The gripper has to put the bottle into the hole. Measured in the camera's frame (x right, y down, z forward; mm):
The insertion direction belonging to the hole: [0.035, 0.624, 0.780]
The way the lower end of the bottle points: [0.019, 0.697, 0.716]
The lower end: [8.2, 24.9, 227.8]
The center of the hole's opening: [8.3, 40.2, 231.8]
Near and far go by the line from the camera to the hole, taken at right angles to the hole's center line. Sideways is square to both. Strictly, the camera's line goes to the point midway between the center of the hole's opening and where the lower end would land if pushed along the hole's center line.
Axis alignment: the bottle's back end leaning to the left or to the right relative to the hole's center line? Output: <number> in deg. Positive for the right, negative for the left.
1
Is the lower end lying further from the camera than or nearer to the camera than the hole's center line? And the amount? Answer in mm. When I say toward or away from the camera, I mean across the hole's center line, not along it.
Further, 9.5 mm
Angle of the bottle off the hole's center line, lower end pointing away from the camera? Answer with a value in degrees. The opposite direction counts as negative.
-6
